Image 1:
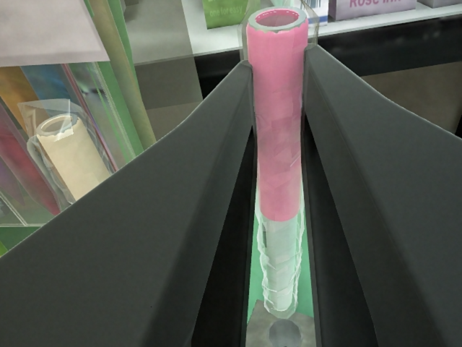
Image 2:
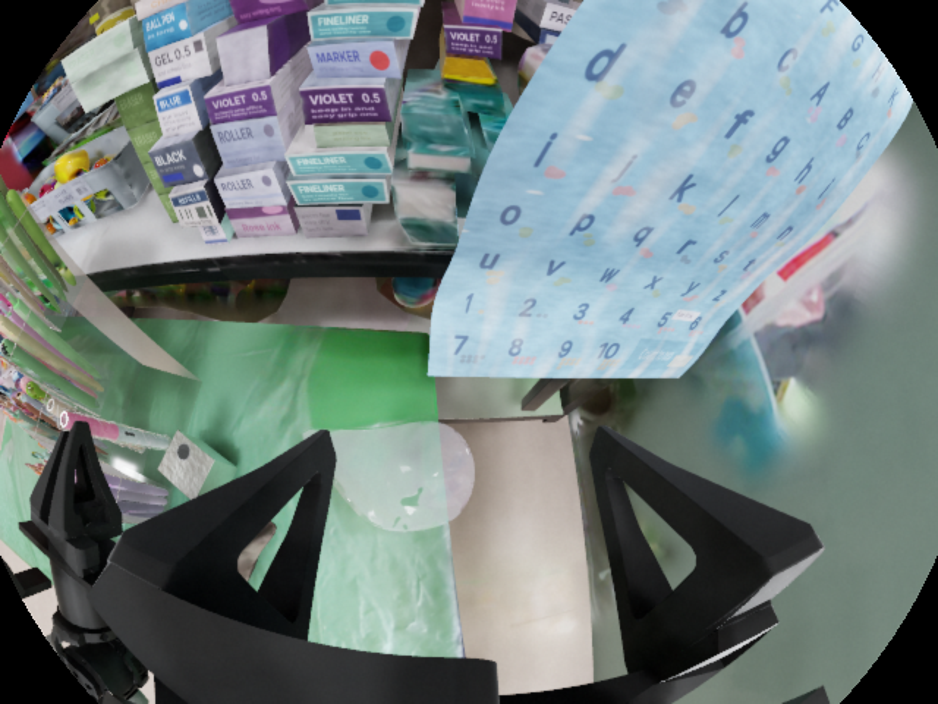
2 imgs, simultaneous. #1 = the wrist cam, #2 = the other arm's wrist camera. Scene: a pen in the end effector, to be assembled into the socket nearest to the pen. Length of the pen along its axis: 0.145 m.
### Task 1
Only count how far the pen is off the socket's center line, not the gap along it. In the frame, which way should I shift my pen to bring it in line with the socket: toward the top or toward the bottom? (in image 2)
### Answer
bottom
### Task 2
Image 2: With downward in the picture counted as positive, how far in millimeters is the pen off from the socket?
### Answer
-1.7 mm
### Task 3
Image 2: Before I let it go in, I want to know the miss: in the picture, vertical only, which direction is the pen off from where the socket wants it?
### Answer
Up
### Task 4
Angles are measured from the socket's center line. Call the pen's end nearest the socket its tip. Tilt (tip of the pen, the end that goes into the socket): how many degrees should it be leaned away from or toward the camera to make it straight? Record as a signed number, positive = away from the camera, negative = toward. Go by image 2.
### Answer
-2°
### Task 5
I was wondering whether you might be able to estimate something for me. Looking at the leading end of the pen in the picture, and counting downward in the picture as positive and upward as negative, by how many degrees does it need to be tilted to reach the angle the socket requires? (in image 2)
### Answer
+7°
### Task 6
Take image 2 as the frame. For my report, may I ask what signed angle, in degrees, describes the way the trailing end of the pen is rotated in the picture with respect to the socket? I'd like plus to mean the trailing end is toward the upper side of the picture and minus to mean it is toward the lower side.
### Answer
-7°
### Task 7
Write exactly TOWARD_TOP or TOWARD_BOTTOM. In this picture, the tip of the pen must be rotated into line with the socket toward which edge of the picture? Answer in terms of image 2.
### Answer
TOWARD_BOTTOM
